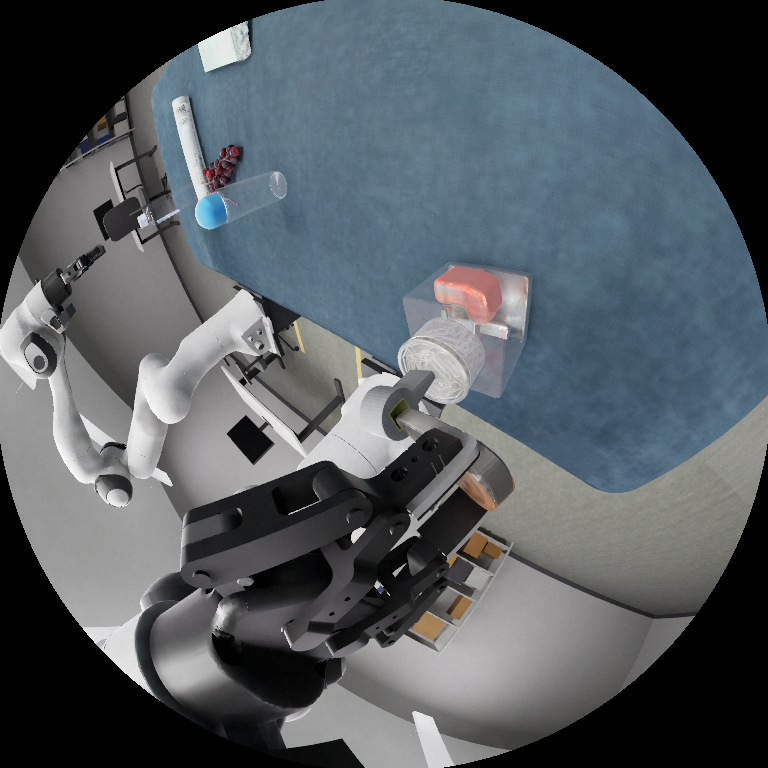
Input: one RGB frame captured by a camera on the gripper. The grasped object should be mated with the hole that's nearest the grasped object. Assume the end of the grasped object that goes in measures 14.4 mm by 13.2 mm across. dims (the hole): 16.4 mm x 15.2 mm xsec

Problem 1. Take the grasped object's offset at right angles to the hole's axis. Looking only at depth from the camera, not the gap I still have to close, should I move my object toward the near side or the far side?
Toward the far side.

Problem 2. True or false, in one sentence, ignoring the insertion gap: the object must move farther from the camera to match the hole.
True, it must move farther from the camera.

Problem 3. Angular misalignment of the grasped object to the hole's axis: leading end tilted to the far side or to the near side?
far side

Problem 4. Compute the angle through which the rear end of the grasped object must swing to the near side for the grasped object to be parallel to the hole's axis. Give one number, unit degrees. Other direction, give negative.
-12

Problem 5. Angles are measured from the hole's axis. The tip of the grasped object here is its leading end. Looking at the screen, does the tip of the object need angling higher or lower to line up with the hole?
Lower

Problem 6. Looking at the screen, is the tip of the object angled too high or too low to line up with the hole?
Too high

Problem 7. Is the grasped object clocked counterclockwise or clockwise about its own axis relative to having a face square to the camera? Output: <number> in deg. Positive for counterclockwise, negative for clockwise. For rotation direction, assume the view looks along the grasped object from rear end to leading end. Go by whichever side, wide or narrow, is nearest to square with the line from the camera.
-18

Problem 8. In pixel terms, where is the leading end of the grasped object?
(403, 414)

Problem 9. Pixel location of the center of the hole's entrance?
(401, 414)

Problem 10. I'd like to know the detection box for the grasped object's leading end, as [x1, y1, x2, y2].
[394, 407, 411, 422]

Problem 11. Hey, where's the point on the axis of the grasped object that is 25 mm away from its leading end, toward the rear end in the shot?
(424, 431)

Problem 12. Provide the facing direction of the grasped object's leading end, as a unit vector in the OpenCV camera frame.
[-0.43, -0.29, 0.86]

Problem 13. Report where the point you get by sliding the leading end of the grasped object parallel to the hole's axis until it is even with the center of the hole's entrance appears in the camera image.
(399, 414)
